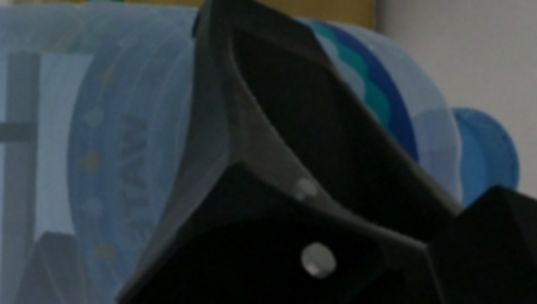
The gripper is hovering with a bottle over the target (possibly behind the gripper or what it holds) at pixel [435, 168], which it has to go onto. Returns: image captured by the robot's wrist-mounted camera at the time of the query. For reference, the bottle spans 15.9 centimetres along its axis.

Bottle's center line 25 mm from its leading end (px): (287, 166)
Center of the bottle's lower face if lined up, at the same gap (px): (351, 175)
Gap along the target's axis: 32.8 mm
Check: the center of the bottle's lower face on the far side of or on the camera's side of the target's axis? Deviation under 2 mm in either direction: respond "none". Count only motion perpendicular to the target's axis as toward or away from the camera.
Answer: Camera's side
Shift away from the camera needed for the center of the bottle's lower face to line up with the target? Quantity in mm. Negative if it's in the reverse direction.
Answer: 2.8
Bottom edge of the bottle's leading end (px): (372, 285)
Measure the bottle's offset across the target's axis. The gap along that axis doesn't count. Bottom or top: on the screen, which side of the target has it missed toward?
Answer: top
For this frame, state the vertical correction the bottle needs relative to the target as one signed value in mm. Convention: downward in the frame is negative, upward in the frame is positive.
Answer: -3.2 mm
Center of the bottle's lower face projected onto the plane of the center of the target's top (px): (443, 155)
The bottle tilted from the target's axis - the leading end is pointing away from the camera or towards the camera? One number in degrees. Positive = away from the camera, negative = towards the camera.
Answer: 3
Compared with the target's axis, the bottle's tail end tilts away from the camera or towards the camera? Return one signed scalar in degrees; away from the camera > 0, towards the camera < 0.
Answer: -3
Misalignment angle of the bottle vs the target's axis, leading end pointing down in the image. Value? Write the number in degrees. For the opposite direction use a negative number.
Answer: 0
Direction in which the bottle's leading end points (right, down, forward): [0.77, 0.04, 0.64]
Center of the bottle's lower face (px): (358, 160)
